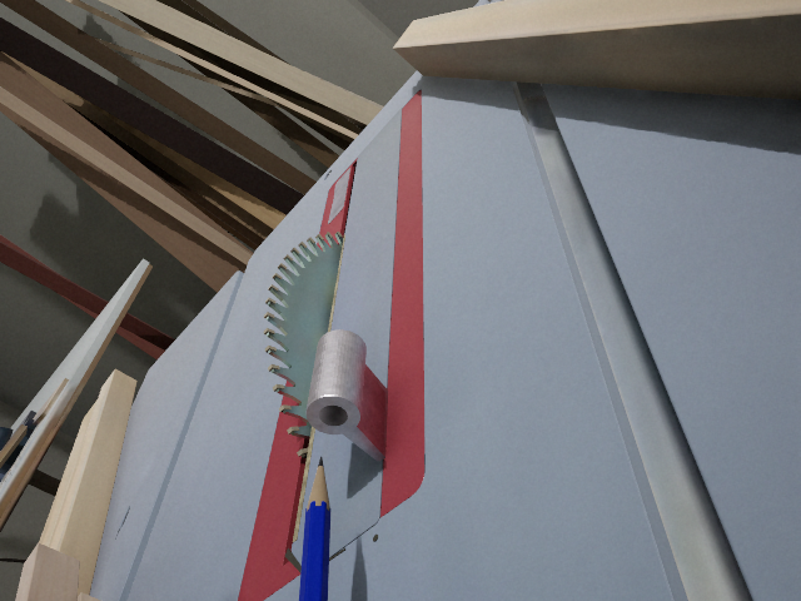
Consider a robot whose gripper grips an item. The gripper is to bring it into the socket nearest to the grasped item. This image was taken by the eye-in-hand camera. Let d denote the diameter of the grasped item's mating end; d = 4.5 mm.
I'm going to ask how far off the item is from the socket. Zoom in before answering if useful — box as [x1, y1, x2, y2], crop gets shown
[270, 350, 460, 540]
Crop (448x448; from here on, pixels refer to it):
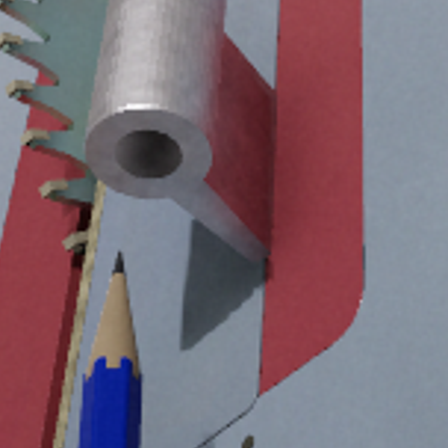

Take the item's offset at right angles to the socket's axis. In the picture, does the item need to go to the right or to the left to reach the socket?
It needs to go to the right.

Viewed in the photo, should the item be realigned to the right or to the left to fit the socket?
Right

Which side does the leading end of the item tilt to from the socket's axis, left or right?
left

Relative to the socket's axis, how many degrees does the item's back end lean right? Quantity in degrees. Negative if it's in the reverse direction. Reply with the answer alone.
+3

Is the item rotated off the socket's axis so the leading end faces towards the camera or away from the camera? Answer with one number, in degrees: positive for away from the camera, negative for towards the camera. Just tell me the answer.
+6

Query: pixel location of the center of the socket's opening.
(148, 154)

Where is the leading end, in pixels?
(120, 252)

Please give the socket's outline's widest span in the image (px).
68 px

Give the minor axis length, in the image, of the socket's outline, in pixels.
49 px

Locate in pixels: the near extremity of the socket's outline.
(151, 130)

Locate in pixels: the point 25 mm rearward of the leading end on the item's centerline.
(111, 412)

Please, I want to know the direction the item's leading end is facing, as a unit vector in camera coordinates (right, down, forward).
[-0.06, -0.51, 0.86]

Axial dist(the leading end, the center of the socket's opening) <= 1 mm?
no

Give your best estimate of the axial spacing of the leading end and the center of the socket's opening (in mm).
17 mm

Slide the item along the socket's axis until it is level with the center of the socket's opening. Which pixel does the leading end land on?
(133, 153)

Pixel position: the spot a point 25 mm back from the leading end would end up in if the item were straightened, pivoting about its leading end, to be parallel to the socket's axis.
(96, 425)
